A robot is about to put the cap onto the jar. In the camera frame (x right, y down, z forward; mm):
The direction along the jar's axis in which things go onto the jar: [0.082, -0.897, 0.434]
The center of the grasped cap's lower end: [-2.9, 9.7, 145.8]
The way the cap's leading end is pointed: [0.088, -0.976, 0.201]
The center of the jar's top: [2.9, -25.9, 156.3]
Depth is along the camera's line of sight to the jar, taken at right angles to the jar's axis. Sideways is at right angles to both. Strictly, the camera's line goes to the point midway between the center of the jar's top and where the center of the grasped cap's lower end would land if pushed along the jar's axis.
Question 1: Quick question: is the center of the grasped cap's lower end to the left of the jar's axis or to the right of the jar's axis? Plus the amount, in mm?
2.6 mm left

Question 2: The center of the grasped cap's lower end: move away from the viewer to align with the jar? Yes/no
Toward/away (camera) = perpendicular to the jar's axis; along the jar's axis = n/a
No

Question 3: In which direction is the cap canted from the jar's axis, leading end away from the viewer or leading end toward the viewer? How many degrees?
14° toward
